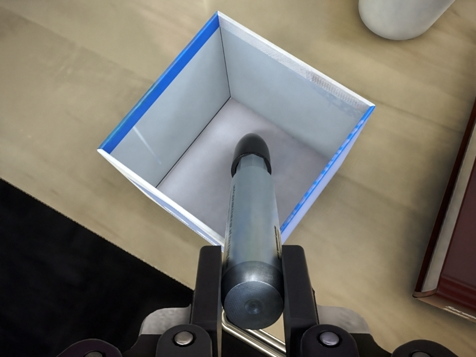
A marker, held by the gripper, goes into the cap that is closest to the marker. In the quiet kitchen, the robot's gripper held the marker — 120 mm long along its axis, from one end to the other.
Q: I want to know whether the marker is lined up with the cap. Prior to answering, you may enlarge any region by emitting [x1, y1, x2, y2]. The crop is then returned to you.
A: [210, 120, 310, 220]
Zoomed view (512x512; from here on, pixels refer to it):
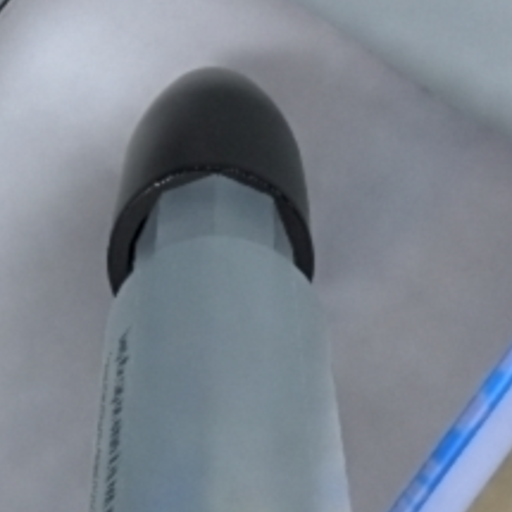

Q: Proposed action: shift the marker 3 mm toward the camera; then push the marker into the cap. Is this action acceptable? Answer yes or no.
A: No. That move goes the wrong way. Shift the marker 3 mm away from the camera. Then slide it straight in.
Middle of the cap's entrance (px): [210, 265]
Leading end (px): [214, 247]
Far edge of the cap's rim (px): [208, 343]
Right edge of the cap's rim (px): [295, 268]
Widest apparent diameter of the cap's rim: 168 px
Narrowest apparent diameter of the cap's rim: 155 px
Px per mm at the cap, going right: 9.4
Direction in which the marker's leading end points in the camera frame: [0.03, -0.37, 0.93]
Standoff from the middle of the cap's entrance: 2 mm
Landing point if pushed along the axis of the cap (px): [214, 241]
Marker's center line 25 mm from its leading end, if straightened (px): [211, 342]
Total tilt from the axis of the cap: 1 degree
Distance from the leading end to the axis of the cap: 3 mm
